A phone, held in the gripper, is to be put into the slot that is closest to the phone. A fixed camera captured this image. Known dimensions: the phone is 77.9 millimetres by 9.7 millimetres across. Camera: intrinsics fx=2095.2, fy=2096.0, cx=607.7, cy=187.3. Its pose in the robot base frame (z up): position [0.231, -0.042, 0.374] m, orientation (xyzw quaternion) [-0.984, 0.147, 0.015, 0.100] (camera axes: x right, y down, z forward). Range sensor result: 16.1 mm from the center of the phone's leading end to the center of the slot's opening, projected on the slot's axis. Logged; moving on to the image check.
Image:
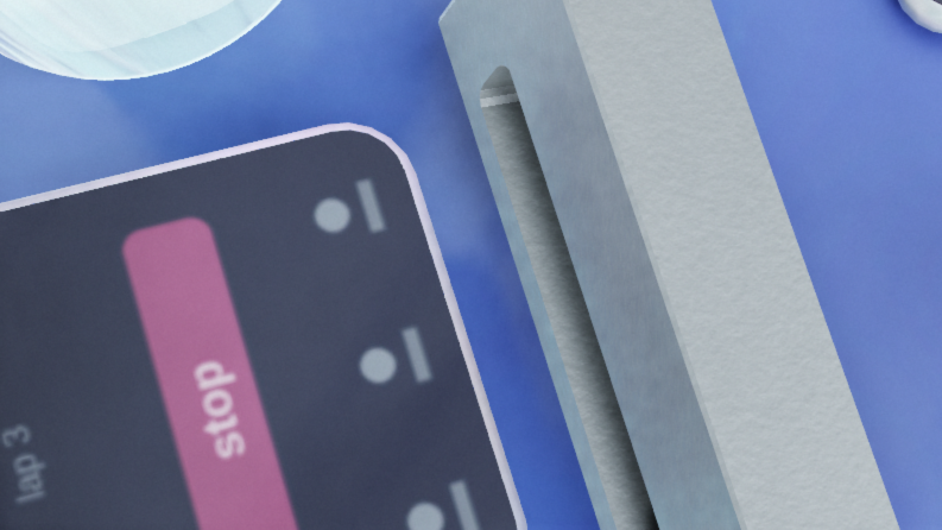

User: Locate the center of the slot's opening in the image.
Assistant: x=568, y=317
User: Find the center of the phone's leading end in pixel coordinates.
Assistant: x=467, y=347
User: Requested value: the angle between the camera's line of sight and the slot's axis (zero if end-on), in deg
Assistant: 65
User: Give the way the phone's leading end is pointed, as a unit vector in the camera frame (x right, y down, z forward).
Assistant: [0.93, -0.24, 0.29]
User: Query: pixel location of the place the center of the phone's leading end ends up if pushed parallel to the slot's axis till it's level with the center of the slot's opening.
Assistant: x=561, y=326
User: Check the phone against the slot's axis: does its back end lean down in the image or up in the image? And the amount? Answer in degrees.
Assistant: 3° down
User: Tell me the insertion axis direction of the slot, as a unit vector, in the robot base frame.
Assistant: [0.89, 0.00, -0.46]
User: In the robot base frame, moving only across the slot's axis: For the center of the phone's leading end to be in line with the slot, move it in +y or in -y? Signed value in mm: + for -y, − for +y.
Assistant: -1
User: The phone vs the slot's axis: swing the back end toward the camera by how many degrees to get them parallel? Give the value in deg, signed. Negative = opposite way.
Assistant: 11
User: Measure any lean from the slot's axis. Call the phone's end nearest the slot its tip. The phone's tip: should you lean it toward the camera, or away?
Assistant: away
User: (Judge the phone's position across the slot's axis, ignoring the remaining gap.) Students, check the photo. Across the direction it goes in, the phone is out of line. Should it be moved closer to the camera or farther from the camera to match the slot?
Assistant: Closer
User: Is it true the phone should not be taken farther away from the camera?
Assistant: Yes
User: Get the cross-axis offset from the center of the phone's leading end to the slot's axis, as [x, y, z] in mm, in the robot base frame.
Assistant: [1.7, 0.5, 3.2]
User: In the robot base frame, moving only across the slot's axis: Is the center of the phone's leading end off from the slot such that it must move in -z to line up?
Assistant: No
